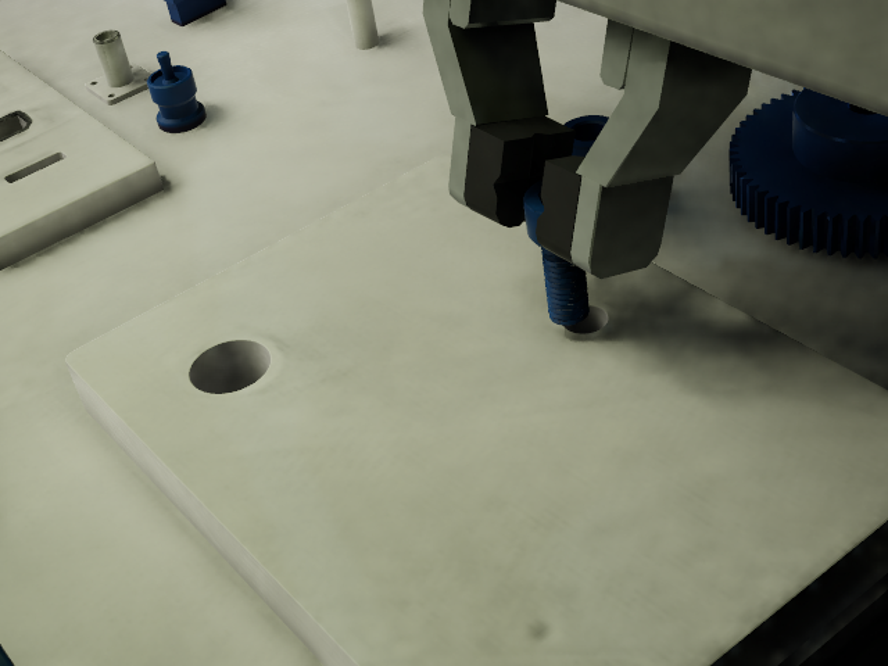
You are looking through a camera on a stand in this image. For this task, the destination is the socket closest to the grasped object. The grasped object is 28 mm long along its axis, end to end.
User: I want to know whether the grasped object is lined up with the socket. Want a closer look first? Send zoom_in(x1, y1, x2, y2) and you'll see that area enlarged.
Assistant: zoom_in(470, 220, 630, 380)
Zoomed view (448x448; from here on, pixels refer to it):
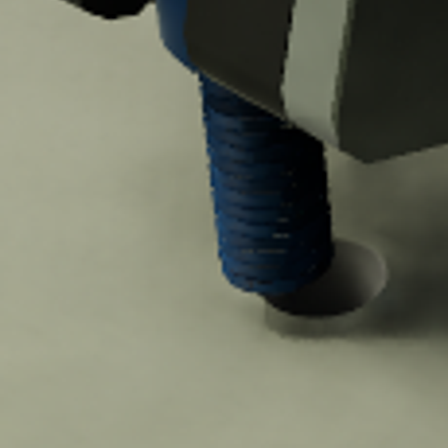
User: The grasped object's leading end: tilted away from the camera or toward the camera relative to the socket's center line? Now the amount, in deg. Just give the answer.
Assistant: 0 degrees
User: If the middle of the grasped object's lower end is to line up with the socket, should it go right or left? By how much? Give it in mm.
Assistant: Right, 3.0 mm
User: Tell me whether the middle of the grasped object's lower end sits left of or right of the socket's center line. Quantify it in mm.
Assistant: Left, 3.0 mm
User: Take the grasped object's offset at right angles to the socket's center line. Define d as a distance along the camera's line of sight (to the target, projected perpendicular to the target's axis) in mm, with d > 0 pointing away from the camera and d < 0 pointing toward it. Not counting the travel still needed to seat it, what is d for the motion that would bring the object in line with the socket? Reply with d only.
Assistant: 3.0
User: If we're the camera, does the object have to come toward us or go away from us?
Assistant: away from us
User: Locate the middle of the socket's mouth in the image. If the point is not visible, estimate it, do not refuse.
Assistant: (322, 275)
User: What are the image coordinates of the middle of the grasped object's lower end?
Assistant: (277, 259)
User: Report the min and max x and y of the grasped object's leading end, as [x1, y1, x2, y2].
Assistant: [219, 223, 334, 295]
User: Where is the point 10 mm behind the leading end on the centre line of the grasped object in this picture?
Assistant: (265, 145)
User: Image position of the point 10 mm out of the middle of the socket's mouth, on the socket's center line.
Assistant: (310, 164)
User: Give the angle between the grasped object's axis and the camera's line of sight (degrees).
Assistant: 52 degrees
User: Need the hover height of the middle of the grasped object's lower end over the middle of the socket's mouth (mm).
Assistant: 4.3 mm
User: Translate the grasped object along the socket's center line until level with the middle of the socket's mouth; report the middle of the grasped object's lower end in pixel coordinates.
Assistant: (282, 306)
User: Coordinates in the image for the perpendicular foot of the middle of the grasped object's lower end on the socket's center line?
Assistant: (317, 228)
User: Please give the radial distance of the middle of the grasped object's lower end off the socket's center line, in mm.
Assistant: 4.3 mm
